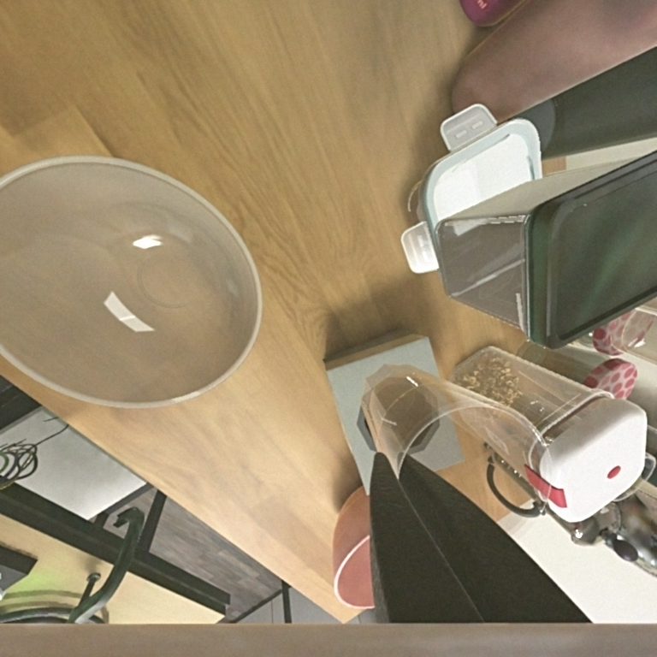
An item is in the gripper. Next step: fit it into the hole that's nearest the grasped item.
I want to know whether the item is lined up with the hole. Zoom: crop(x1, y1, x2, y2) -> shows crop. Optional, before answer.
crop(310, 320, 540, 550)
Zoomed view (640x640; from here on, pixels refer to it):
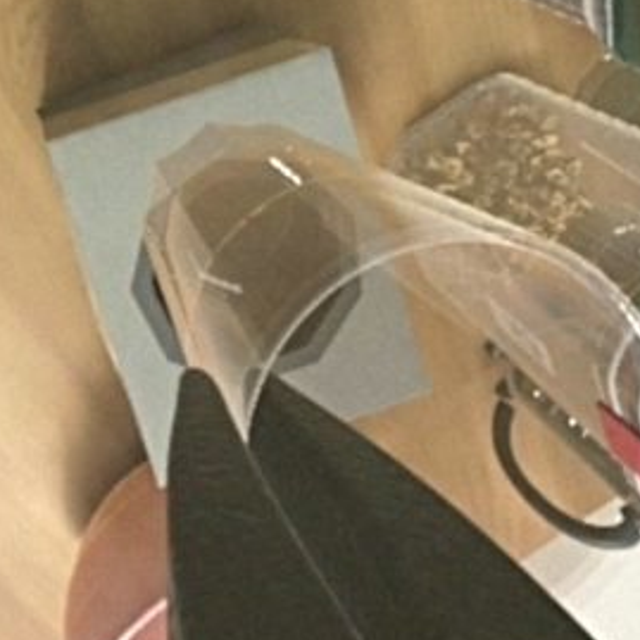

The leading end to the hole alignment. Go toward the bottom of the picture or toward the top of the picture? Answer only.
down

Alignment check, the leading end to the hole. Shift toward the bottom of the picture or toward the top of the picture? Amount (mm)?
27.5 mm down

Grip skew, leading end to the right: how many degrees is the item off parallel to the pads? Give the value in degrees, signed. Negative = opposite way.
-3

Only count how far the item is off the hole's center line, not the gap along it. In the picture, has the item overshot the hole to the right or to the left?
It has overshot to the left.
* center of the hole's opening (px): (248, 271)
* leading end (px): (232, 208)
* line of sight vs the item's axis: 25°
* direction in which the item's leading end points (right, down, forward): [-0.06, -0.07, 1.00]
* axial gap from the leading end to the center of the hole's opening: 7.9 mm
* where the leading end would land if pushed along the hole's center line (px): (226, 202)
